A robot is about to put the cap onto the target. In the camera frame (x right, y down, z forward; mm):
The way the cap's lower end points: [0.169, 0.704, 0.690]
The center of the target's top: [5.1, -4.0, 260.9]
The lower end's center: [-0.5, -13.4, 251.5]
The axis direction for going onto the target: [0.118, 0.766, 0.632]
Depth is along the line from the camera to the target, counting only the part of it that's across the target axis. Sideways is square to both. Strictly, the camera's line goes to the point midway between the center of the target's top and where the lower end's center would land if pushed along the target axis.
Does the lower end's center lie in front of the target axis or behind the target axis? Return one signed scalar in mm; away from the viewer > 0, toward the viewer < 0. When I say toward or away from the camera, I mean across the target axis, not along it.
-0.9
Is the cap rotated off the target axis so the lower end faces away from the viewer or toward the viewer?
Away
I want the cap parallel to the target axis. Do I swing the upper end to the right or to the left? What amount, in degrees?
3° right
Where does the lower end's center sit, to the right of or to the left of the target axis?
Left
